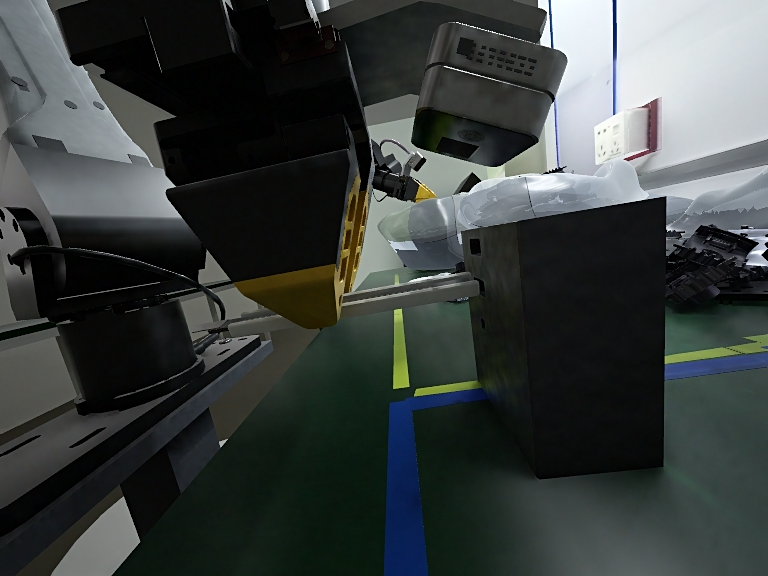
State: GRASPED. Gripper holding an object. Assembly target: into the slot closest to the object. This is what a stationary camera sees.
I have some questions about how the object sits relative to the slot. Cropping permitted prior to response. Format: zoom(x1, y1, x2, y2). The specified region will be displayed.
zoom(340, 180, 520, 360)
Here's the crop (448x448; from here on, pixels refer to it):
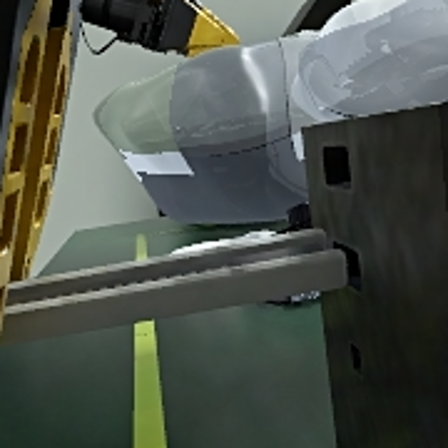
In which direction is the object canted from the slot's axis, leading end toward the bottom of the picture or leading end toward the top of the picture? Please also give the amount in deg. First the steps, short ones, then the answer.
Leading end at [336, 255]
50 mm back along its center line: [69, 302]
If it were straight, that would be at [68, 296]
The difference has a component of 6.4 px toward the bottom of the picture
At about 5.3 px/mm, that's 6.4 / 5.3 = 1.2 mm
Its back end leans asin(1.2 / 50) = 1° that way, so its leading end points toward the top of the picture
Answer: up, 1°
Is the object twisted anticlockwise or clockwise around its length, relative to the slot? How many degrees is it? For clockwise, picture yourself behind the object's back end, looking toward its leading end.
clockwise, 12°
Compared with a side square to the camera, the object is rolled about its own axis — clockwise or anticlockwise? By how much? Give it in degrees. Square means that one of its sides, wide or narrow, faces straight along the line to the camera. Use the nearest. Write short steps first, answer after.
Across its leading end, its midline runs from [334, 237] to [337, 272]
Square to the camera, that would run from [332, 236] to [339, 274]
So it's rolled about 24° clockwise
Answer: clockwise, 24°
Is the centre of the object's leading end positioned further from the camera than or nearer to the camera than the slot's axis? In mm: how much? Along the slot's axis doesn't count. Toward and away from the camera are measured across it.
nearer, 4.5 mm
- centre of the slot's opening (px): [346, 265]
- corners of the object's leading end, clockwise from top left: [322, 224], [348, 252], [351, 289], [325, 257]
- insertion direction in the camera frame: [0.99, -0.15, -0.07]
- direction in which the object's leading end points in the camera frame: [0.98, -0.18, -0.08]
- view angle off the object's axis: 76°
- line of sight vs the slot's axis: 74°
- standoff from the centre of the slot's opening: 2.8 mm
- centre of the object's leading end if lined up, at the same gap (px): [331, 267]
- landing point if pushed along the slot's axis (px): [351, 252]
